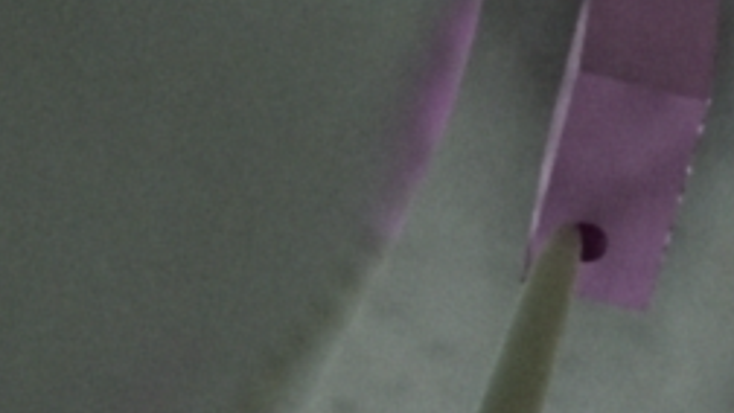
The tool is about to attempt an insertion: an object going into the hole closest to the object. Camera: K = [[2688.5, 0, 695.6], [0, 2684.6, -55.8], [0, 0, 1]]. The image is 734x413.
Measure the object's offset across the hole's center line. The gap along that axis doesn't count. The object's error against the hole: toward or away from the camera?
Toward

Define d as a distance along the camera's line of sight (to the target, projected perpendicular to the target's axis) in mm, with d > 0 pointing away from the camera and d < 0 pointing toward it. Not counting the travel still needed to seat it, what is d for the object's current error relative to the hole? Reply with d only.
-2.5

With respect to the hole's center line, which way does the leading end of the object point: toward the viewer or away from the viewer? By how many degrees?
away, 17°
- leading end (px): [568, 230]
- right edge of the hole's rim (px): [608, 246]
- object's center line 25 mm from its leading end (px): [545, 301]
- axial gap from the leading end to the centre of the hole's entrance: 1.9 mm
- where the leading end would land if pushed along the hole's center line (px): [570, 221]
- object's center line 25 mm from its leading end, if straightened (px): [546, 367]
